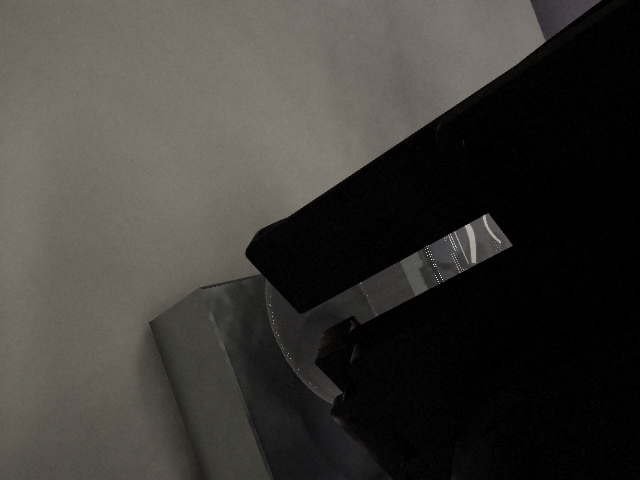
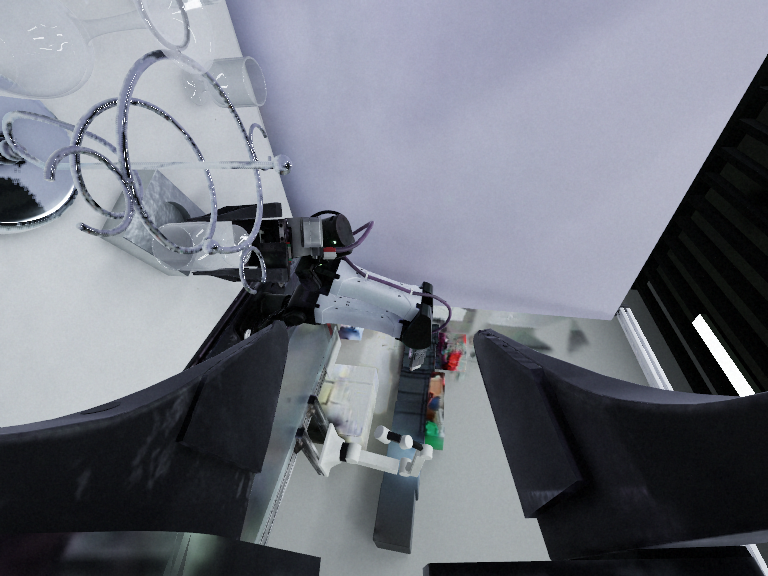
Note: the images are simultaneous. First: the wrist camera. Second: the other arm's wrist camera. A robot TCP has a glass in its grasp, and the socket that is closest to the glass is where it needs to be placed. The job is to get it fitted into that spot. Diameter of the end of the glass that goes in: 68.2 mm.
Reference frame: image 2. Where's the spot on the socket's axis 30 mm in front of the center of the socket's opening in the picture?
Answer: (192, 227)
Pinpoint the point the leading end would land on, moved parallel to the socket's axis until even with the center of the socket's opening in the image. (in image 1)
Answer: (322, 325)
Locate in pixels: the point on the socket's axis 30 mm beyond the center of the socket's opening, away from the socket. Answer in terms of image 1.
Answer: (423, 367)
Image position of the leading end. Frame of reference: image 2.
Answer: (174, 247)
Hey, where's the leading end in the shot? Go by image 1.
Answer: (330, 321)
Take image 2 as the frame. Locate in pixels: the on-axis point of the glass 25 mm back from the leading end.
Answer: (187, 246)
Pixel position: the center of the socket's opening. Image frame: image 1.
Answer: (364, 388)
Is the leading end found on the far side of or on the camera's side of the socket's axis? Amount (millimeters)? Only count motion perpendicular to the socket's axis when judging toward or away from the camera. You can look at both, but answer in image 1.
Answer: 9.0 mm to the camera's side
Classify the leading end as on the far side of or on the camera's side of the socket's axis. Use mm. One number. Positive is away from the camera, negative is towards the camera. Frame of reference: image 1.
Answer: -9.0
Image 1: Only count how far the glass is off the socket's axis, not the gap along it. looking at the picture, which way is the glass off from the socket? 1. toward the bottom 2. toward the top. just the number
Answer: 2
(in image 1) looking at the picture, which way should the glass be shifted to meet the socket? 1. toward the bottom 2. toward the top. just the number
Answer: 1
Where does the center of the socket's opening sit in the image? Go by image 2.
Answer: (174, 227)
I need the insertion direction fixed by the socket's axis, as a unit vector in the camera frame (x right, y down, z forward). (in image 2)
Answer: [-0.98, -0.05, 0.18]
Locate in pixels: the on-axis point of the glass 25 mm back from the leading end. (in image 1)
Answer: (380, 295)
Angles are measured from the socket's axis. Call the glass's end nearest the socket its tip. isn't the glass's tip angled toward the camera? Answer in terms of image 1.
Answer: yes
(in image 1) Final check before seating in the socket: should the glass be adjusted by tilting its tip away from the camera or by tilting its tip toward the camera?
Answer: It should be adjusted by tilting its tip 7° away from the camera.
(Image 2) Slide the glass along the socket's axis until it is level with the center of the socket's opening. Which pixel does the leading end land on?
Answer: (171, 247)
